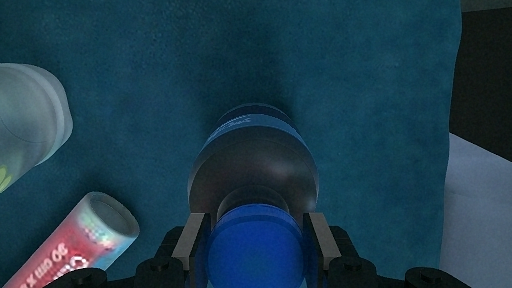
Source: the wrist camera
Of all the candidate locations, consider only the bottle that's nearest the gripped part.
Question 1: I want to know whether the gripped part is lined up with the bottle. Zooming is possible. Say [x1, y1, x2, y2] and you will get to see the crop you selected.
[200, 128, 360, 288]
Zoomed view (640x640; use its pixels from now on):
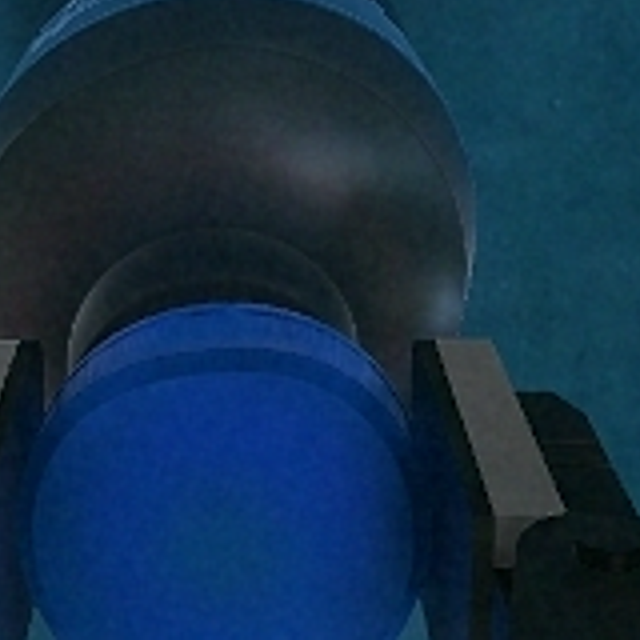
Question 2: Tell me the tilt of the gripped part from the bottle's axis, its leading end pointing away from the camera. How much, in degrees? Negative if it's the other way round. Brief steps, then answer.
Leading end at (226,479)
10 mm back along its center line: (227,518)
If it were straight, that would be at (229,537)
The difference has a component of 18.4 px towards the camera
At about 10.77 px/mm, that's 18.4 / 10.77 = 1.7 mm
Its back end leans asin(1.7 / 10) = 10° that way, so its leading end points away from the camera
Answer: 10
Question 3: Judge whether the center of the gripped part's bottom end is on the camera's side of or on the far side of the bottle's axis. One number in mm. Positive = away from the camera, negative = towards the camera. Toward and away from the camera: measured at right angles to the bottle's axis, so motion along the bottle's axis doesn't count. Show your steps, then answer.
Leading end at (226,479), bottle at (215,429)
Gap along the axis ≈ 5.2 mm
Pushed straight on, it lands at (225,451)
Its miss has a component of 22.7 px away from the camera
Scale that way ≈ 9.9 px/mm
Offset = 22.7 / 9.9 = 2.3 mm
Answer: 2.3
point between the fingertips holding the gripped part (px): (227,467)
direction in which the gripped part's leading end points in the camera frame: [-0.01, -0.08, 1.00]
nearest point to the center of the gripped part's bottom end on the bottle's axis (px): (216,456)
